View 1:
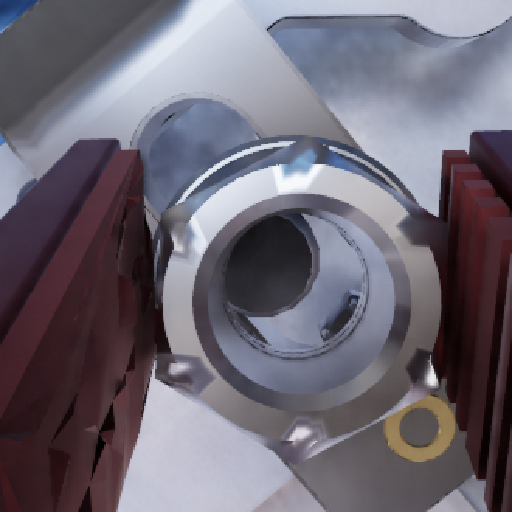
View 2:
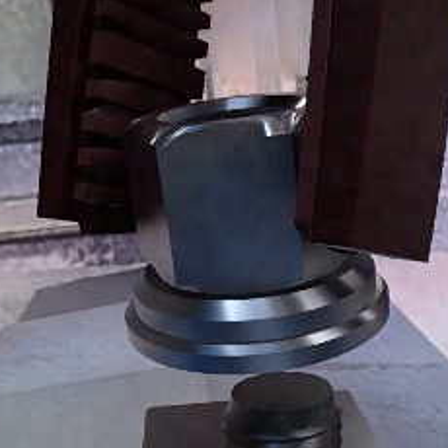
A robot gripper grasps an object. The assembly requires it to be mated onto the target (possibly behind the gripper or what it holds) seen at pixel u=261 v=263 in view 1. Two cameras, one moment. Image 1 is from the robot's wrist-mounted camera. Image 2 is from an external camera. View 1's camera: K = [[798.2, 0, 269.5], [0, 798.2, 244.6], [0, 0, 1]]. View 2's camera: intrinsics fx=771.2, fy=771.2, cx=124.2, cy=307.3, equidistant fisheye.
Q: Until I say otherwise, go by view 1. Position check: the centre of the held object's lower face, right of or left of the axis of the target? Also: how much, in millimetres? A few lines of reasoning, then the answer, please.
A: Leading end at (293,281), target at (261,263)
Gap along the axis ≈ 9.2 mm
Pushed straight on, it lands at (289,269)
Its miss has a component of 28.3 px right
Scale that way ≈ 8.17 px/mm
Offset = 28.3 / 8.17 = 3.5 mm
=> Right, 3.5 mm

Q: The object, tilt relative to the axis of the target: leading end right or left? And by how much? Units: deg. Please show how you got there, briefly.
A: Leading end at (293,281)
20 mm back along its center line: (299,297)
If it were straight, that would be at (305,320)
The difference has a component of 5.6 px left
At about 11.61 px/mm, that's 5.6 / 11.61 = 0.5 mm
Its back end leans asin(0.5 / 20) = 1° that way, so its leading end points right
=> Right, 1°

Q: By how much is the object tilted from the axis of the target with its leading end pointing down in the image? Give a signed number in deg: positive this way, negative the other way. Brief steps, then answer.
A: Leading end at (293,281)
20 mm back along its center line: (299,297)
If it were straight, that would be at (305,320)
The difference has a component of 22.9 px up in the image
At about 11.42 px/mm, that's 22.9 / 11.42 = 2.0 mm
Its back end leans asin(2.0 / 20) = 6° that way, so its leading end points down in the image
=> +6

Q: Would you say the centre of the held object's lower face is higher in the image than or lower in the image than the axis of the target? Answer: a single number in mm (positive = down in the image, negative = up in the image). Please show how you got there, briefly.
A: Leading end at (293,281), target at (261,263)
Gap along the axis ≈ 9.2 mm
Pushed straight on, it lands at (289,269)
Its miss has a component of 6.0 px down in the image
Scale that way ≈ 8.09 px/mm
Offset = 6.0 / 8.09 = 0.7 mm
=> +0.7

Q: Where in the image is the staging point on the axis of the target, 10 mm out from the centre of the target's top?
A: (262,276)

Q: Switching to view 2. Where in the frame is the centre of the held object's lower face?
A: (257,313)

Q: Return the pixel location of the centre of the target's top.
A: (281,390)

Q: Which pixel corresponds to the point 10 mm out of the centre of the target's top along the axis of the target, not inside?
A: (278,311)

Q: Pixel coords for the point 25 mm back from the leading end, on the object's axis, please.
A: (234,107)

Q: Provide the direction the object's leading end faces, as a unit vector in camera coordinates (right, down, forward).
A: [0.16, 0.92, 0.36]

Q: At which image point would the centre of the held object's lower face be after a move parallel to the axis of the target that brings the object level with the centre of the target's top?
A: (261,383)
